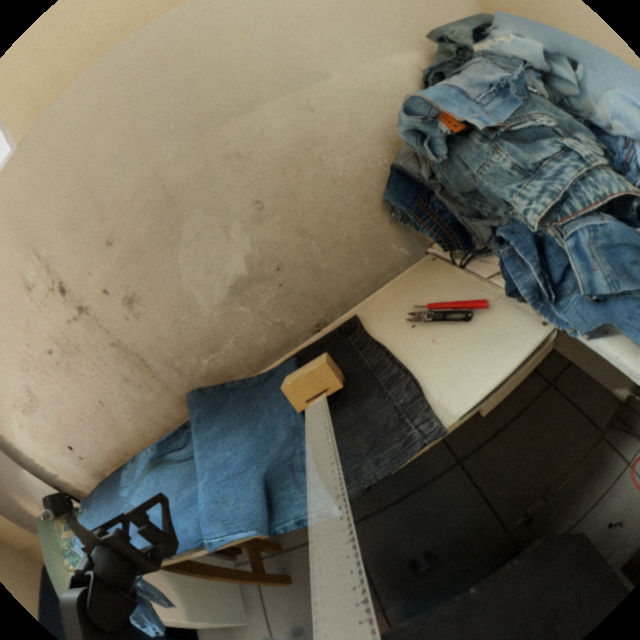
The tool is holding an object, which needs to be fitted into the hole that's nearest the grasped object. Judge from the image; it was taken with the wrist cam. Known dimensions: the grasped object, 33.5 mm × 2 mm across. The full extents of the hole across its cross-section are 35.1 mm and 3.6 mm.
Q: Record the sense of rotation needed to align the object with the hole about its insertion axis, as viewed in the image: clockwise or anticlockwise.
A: clockwise

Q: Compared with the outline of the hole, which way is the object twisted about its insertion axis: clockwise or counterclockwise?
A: It's twisted counterclockwise.

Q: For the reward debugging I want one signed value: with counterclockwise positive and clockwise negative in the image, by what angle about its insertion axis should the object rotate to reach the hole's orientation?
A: -10°

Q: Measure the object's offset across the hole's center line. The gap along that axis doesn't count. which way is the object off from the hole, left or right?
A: left

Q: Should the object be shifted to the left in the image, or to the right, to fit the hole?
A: It should be shifted to the right.

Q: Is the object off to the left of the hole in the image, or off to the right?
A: It's off to the left.

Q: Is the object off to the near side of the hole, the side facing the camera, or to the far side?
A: far

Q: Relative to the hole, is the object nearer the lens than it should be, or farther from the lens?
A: Farther

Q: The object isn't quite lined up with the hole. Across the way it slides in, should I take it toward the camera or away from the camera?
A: toward

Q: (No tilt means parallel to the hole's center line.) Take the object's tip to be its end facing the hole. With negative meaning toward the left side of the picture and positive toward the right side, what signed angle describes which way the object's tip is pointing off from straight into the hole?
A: -5°

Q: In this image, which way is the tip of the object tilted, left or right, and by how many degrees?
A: Left, 5 degrees
